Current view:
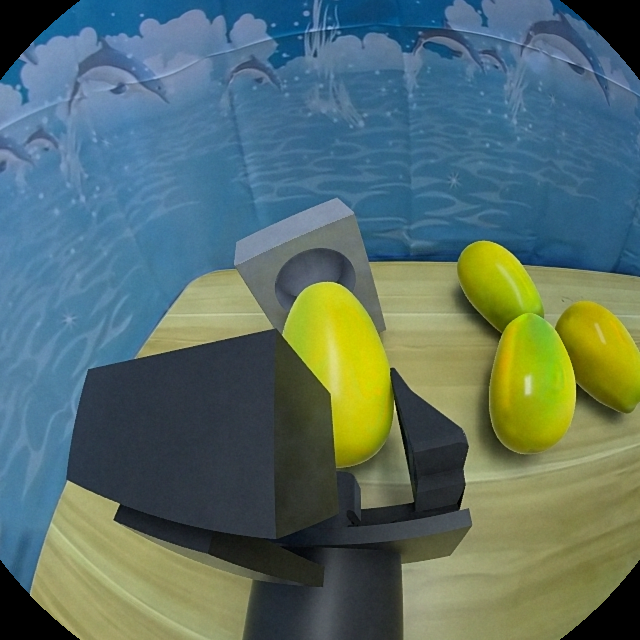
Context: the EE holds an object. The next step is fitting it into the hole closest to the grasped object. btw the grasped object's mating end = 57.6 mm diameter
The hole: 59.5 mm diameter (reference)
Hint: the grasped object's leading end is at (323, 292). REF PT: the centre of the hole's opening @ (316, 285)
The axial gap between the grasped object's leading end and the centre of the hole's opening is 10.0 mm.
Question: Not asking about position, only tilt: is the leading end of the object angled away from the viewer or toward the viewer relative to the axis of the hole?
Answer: toward
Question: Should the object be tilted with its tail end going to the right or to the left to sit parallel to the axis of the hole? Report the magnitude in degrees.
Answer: 13° right
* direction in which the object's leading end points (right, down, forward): [-0.10, -0.88, 0.46]
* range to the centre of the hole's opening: 19.8 cm
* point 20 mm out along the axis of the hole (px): (322, 301)
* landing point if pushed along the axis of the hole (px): (320, 284)
